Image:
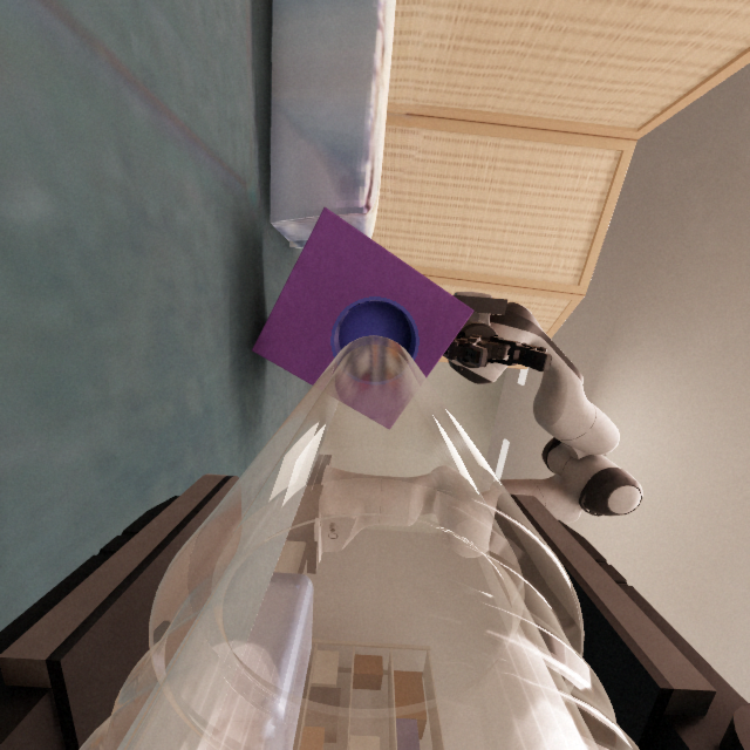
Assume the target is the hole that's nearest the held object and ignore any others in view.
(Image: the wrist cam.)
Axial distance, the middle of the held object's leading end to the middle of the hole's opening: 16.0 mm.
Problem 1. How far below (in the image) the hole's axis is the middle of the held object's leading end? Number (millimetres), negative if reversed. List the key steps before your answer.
Leading end at [373, 376], hole at [375, 342]
Gap along the axis ≈ 16.0 mm
Pushed straight in, it lands at [373, 371]
Its miss has a component of 28.9 px toward the bottom of the picture
Scale that way ≈ 1.15 px/mm
Offset = 28.9 / 1.15 = 25.1 mm
So: 25.1

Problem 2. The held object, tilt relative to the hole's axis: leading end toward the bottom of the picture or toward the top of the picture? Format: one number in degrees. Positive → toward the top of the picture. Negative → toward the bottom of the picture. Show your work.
Leading end at [373, 376]
50 mm back along its center line: [373, 398]
If it were straight, that would be at [373, 398]
The difference has a component of 0.7 px toward the top of the picture
At about 1.52 px/mm, that's 0.7 / 1.52 = 0.5 mm
Its rear end leans asin(0.5 / 50) = 1° that way, so its leading end points toward the bottom of the picture
So: -1

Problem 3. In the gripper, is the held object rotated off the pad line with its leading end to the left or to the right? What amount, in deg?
0°
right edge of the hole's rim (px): [415, 342]
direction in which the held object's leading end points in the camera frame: [0.00, -0.26, 0.97]
